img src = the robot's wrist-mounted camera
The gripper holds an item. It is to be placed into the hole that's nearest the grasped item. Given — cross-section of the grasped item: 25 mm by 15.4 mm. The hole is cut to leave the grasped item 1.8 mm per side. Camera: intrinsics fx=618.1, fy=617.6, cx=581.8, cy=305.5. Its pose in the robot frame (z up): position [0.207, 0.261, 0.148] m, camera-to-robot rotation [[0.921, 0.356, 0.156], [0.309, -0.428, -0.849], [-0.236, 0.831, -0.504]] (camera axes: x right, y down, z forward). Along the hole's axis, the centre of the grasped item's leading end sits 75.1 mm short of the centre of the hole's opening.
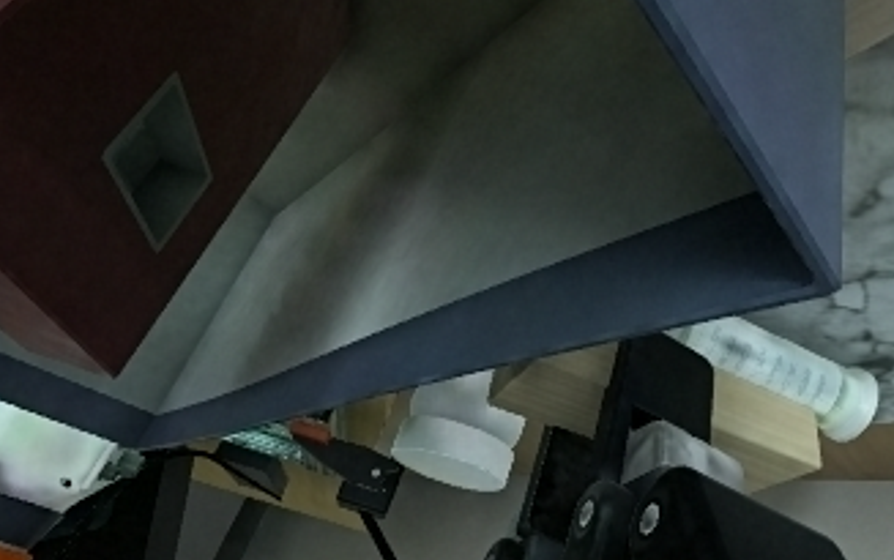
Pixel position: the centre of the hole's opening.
(166, 168)
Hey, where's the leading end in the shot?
(515, 350)
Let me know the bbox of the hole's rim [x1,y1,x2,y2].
[110, 82, 208, 245]
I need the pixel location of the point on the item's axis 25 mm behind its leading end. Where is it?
(616, 389)
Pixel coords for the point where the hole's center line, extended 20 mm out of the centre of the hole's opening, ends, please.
(270, 208)
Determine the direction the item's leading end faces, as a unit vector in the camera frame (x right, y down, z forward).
[-0.86, -0.37, -0.36]
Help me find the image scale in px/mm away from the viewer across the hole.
2.8
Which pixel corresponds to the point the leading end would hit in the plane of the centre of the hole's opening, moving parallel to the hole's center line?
(140, 213)
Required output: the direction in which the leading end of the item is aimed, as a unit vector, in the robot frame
[-0.98, 0.20, 0.07]
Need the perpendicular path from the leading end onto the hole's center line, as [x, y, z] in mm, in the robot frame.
[0.0, 2.6, -9.4]
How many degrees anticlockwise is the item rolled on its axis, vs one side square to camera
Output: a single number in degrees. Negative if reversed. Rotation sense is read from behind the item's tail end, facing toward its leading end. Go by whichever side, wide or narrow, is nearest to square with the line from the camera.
-32
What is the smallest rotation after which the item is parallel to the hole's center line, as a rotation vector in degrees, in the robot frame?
[0, -4, 11]
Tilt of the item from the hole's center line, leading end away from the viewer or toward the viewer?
toward
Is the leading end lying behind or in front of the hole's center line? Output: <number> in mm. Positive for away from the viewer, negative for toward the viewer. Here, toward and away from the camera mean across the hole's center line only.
-1.9
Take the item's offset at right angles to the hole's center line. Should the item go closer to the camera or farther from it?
Farther
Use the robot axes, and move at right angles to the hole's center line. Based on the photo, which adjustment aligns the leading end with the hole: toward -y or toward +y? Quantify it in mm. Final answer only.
2.6 mm +y
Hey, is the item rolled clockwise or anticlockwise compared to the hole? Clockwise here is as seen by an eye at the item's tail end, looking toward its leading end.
clockwise
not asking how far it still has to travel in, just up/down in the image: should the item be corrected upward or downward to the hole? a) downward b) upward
b
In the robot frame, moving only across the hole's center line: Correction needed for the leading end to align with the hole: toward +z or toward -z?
-z
